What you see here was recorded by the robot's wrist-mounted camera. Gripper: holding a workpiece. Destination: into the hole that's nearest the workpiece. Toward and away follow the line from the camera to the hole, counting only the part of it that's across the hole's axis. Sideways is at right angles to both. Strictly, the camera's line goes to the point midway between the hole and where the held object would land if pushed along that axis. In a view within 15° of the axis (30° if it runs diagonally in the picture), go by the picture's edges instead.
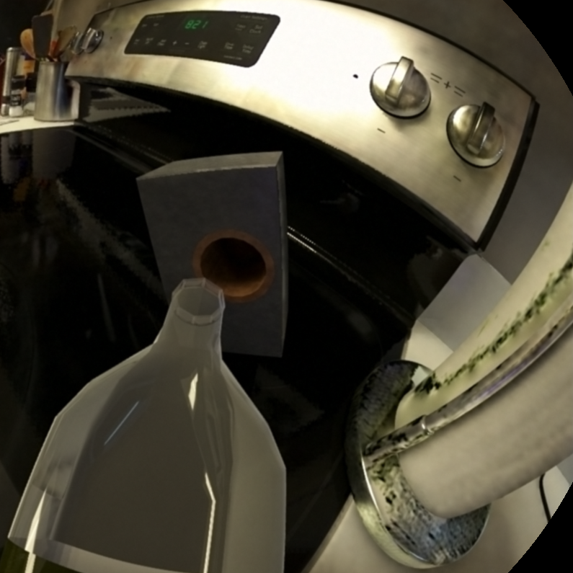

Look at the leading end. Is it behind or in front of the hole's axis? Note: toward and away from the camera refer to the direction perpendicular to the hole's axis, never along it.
Behind
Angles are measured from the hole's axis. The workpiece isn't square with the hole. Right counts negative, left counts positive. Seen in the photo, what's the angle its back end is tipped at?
-10.5°
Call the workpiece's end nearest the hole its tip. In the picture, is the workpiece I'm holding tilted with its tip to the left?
Yes
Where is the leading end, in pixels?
(198, 298)
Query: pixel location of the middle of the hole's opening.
(232, 268)
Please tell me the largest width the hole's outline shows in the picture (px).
67
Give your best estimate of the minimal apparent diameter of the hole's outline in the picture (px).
56
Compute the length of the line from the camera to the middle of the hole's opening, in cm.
12.9 cm
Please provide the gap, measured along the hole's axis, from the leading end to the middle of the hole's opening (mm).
6.5
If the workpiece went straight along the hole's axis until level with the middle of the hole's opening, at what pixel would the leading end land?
(203, 291)
